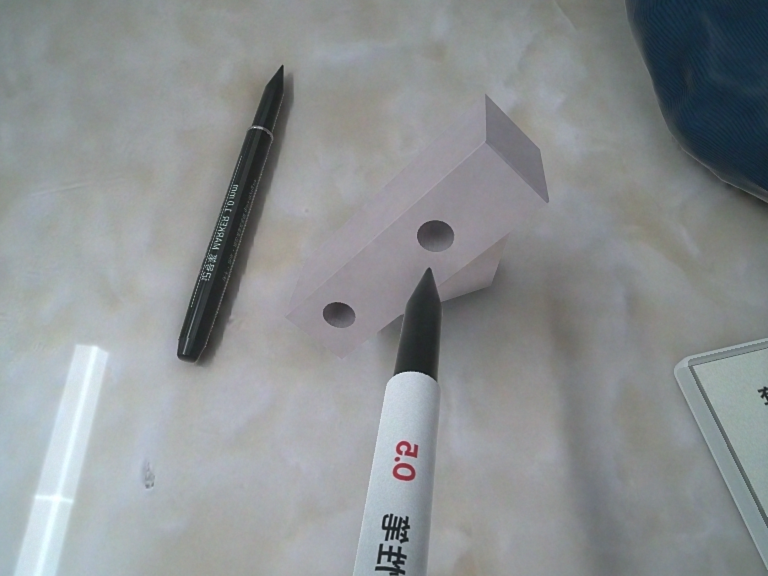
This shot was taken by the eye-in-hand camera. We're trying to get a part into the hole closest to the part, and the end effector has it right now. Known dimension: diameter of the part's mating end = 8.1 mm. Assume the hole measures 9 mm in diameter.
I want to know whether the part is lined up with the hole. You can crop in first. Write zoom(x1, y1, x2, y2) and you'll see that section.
zoom(350, 170, 530, 350)
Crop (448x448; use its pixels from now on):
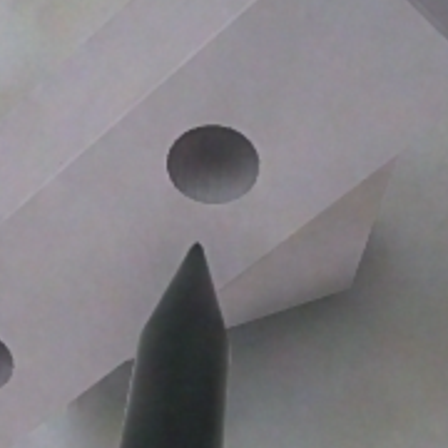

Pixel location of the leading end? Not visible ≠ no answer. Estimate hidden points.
[197, 242]

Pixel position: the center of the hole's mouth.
[213, 165]

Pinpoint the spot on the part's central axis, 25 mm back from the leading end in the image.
[175, 418]

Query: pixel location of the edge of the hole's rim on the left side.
[166, 160]

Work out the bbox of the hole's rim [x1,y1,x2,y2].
[166, 125, 259, 204]

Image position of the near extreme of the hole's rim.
[217, 125]

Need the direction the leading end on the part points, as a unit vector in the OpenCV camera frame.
[0.13, -0.59, 0.80]

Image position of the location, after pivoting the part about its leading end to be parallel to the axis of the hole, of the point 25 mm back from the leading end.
[178, 420]

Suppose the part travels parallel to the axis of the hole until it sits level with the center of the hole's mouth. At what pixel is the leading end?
[203, 189]

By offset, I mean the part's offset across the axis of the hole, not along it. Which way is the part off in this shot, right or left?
It's off to the left.

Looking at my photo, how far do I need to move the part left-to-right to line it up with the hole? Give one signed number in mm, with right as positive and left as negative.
+1 mm

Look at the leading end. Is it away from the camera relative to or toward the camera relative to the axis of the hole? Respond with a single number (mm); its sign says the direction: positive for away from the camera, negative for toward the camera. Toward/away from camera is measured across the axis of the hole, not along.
3

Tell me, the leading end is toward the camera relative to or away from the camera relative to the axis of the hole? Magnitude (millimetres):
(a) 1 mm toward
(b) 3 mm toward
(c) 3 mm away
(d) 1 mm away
c

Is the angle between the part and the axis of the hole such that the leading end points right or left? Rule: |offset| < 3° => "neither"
neither

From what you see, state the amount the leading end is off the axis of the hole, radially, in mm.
3 mm
